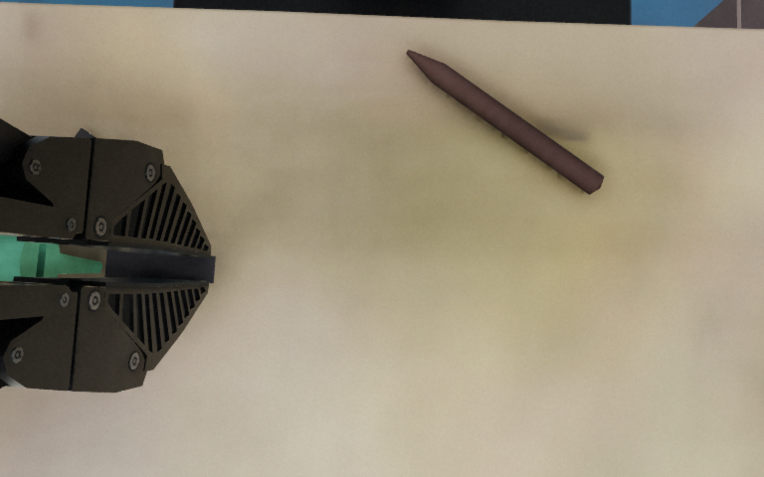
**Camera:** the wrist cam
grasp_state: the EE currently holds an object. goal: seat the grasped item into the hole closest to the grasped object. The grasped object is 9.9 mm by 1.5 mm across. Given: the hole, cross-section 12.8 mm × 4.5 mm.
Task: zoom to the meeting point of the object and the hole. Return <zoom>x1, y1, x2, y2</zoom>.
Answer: <zoom>0, 130, 260, 390</zoom>
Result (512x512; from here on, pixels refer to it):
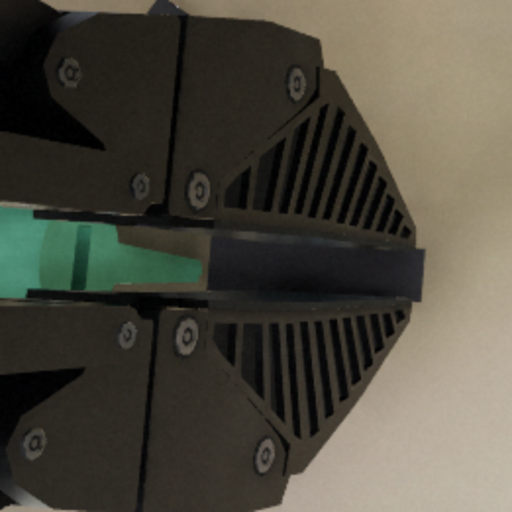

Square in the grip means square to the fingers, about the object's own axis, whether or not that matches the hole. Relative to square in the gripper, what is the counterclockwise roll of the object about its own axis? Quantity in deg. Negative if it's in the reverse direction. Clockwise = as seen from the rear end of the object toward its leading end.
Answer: 1

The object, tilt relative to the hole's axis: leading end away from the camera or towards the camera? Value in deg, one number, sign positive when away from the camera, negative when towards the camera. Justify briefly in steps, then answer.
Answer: Leading end at (210, 262)
30 mm back along its center line: (379, 272)
If it were straight, that would be at (374, 271)
The difference has a component of 5.7 px away from the camera
At about 1.83 px/mm, that's 5.7 / 1.83 = 3.1 mm
Its rear end leans asin(3.1 / 30) = 6° that way, so its leading end points towards the camera
So: -6

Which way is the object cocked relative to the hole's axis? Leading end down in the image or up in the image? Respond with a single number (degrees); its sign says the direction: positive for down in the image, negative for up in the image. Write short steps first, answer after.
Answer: Leading end at (210, 262)
30 mm back along its center line: (379, 272)
If it were straight, that would be at (374, 271)
The difference has a component of 1.1 px down in the image
At about 5.48 px/mm, that's 1.1 / 5.48 = 0.2 mm
Its rear end leans asin(0.2 / 30) = 0° that way
So: 0

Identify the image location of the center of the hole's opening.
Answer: (81, 260)

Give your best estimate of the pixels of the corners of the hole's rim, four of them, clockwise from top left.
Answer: (77, 223), (92, 226), (84, 295), (70, 294)

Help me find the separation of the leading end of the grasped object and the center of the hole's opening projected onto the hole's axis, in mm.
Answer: 23.7

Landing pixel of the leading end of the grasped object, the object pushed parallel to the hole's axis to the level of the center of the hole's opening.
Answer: (80, 256)
